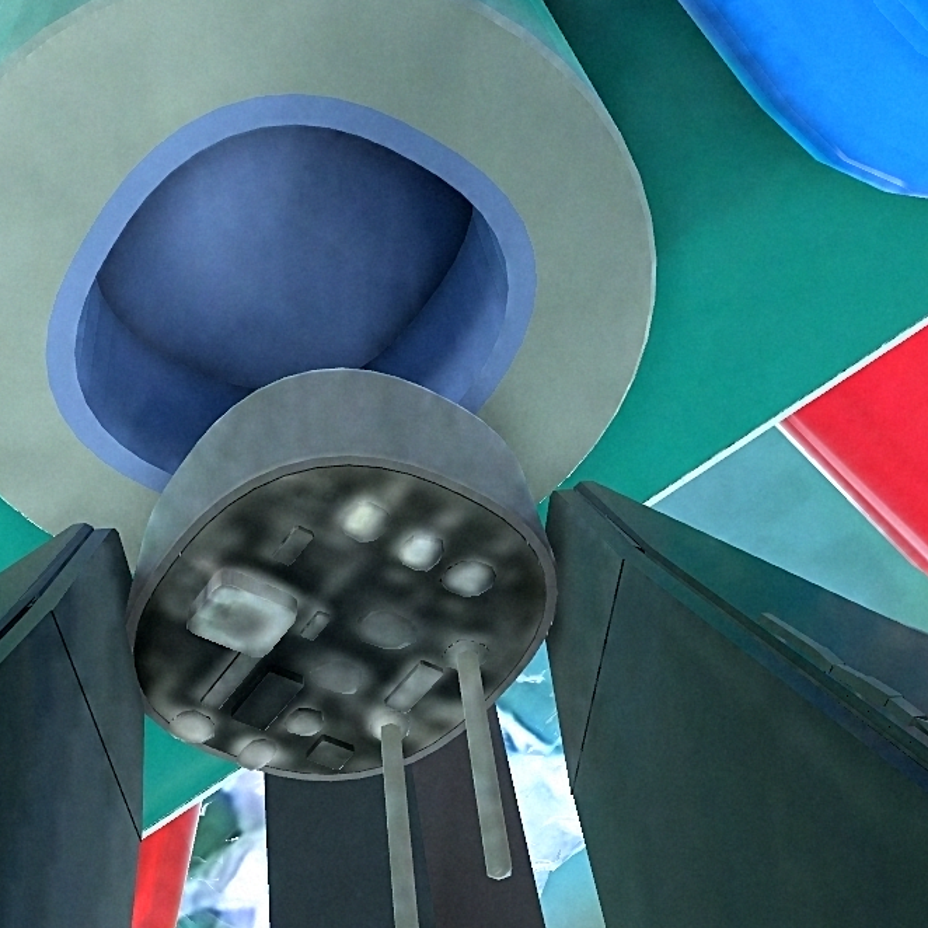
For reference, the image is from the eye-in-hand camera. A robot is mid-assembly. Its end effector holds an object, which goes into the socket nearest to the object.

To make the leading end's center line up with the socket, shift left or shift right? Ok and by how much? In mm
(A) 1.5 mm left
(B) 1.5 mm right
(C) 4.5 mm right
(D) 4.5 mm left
A

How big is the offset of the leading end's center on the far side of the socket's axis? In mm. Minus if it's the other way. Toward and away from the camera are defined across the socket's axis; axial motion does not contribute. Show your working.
Leading end at [333, 524], socket at [292, 333]
Gap along the axis ≈ 6.1 mm
Pushed straight in, it lands at [327, 468]
Its miss has a component of 137.8 px farther from the camera
Scale that way ≈ 11.62 px/mm
Offset = 137.8 / 11.62 = 11.9 mm
Answer: 11.9

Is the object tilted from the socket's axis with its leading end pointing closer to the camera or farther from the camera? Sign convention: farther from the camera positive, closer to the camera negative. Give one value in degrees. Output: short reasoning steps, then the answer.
If it were straight, the object would be seen about 42° from end-on
It's seen about 41° from end-on
Its rear end leans 42 - 41 = 1° closer to the camera, so its leading end points farther from the camera
Answer: 1
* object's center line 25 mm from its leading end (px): [348, 837]
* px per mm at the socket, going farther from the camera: 12.6
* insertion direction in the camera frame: [-0.12, -0.58, 0.80]
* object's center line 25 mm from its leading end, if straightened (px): [368, 840]
